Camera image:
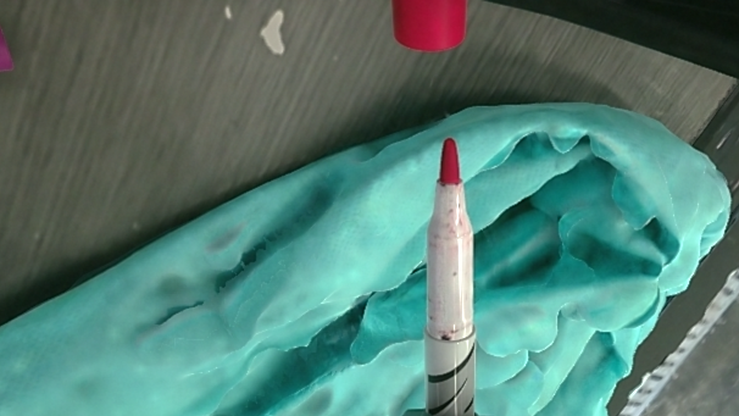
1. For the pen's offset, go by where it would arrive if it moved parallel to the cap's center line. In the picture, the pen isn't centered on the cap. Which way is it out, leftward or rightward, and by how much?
Rightward, 3 mm
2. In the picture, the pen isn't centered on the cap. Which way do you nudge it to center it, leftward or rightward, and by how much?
Leftward, 3 mm
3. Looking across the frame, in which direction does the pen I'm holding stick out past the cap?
To the right.
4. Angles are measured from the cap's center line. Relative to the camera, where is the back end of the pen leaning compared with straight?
Toward the camera
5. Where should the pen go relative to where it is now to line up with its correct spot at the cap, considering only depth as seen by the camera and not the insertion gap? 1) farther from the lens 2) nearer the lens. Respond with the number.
1
